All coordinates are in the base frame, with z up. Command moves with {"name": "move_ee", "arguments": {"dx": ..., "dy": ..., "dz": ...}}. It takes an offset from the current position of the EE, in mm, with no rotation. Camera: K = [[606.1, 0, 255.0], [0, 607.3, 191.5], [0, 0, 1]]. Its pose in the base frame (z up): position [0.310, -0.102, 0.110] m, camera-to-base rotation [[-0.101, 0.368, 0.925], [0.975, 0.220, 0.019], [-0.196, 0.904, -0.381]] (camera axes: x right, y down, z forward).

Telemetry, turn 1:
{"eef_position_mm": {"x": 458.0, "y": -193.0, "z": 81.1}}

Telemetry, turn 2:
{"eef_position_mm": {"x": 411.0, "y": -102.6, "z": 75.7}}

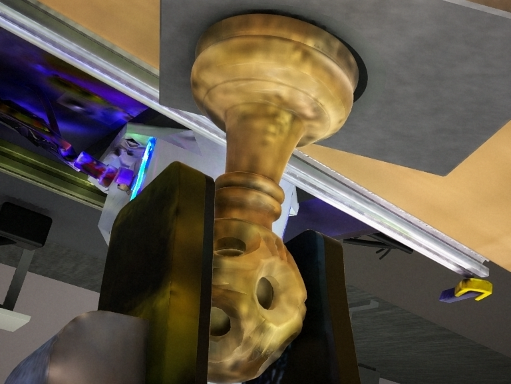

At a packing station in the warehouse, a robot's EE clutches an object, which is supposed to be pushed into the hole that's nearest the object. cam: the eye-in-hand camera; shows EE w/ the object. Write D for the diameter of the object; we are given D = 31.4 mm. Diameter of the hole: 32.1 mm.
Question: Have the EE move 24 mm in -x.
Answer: {"name": "move_ee", "arguments": {"dx": -24.0, "dy": 0.0, "dz": 0.0}}
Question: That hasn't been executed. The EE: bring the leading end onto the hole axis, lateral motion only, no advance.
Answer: {"name": "move_ee", "arguments": {"dx": 2.4, "dy": 1.9, "dz": 0.0}}
